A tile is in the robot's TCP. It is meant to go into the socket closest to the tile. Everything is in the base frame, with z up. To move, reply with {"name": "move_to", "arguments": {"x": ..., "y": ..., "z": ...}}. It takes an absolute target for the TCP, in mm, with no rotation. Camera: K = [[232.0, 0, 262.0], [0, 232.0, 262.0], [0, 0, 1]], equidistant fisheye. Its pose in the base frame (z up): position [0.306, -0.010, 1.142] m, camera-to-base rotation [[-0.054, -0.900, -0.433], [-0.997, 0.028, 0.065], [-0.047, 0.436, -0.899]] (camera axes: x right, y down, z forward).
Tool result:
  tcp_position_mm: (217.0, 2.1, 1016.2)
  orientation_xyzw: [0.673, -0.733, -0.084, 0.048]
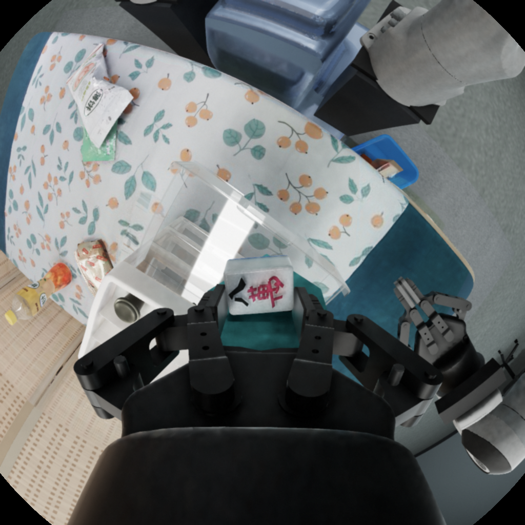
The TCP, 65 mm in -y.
{"name": "move_to", "arguments": {"x": 217.0, "y": -62.9, "z": 1016.2}}
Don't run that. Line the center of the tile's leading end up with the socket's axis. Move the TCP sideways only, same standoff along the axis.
{"name": "move_to", "arguments": {"x": 217.0, "y": 2.7, "z": 1011.4}}
